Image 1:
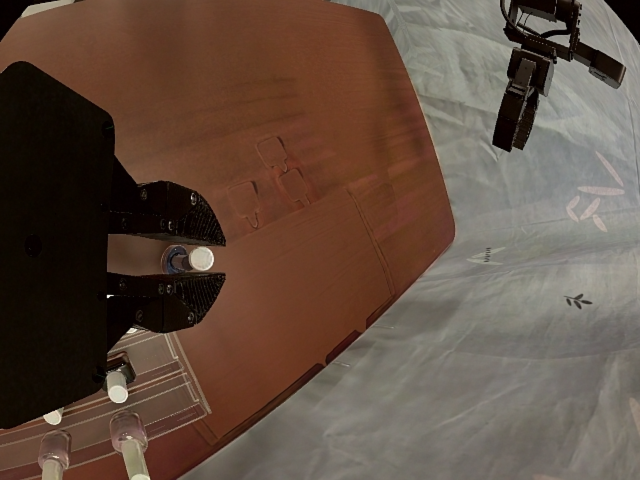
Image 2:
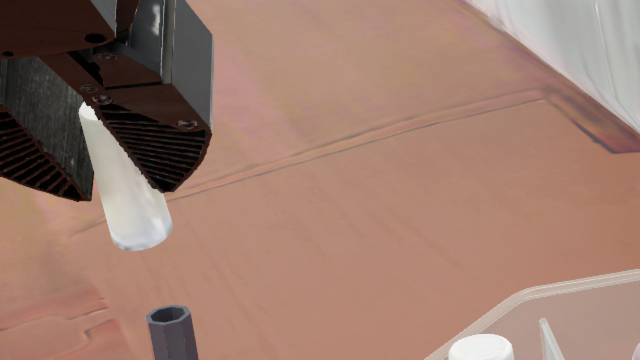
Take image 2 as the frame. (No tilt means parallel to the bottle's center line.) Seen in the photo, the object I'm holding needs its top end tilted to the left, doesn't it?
No

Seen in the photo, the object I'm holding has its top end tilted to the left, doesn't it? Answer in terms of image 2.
Yes

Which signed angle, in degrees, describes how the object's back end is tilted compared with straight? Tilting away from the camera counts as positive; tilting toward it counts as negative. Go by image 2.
-14°

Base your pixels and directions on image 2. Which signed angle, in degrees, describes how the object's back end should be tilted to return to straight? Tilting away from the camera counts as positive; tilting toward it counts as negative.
+14°

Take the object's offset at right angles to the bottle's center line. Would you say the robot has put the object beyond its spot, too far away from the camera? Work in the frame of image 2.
Yes

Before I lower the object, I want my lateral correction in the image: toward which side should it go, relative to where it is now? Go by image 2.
The right.

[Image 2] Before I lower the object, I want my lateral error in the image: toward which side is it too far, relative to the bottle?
The left.
